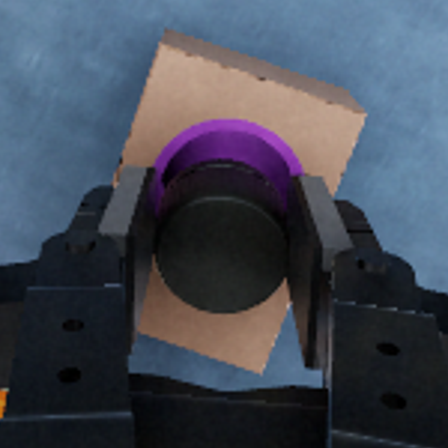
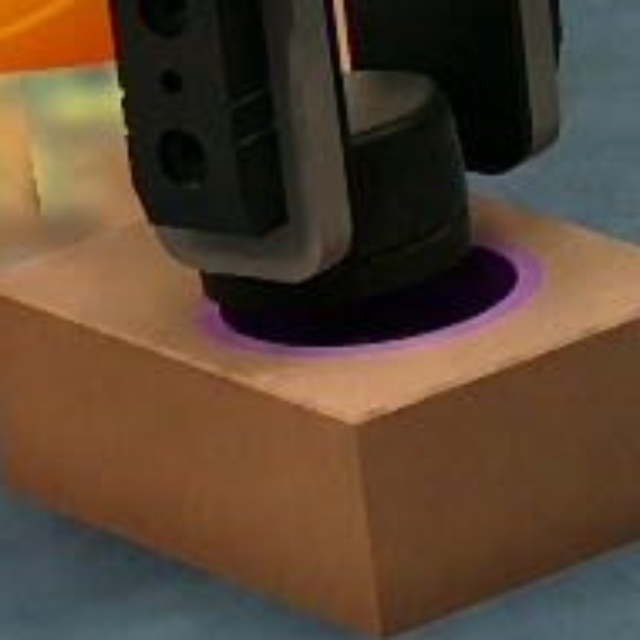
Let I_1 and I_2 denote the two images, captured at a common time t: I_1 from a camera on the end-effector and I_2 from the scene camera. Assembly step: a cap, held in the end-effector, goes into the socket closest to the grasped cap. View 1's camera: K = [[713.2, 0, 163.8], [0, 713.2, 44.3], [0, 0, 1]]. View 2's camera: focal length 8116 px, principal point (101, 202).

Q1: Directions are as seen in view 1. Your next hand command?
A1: Tilt the cap's rear end 4.8 degrees toward the camera, pivoting on its leading end. Shift the cap 1.7 mm right and 4.3 mm toward the camera. Then slide it straight in.
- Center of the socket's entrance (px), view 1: (227, 195)
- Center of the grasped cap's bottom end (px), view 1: (220, 216)
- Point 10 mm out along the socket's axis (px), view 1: (228, 212)
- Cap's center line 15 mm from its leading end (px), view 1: (222, 251)
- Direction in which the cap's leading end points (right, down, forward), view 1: [0.06, -0.26, 0.97]
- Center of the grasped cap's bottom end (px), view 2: (339, 265)
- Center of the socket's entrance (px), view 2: (368, 292)
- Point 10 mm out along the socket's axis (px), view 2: (356, 202)
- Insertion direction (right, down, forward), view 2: [0.13, 0.94, 0.32]
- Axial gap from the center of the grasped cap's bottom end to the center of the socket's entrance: 1.9 mm
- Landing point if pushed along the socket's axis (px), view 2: (341, 283)
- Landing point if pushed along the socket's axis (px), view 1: (220, 213)
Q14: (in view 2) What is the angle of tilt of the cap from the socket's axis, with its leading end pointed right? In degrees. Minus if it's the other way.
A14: 3.9
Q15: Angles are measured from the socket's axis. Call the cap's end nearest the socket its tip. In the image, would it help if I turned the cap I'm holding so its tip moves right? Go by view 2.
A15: No
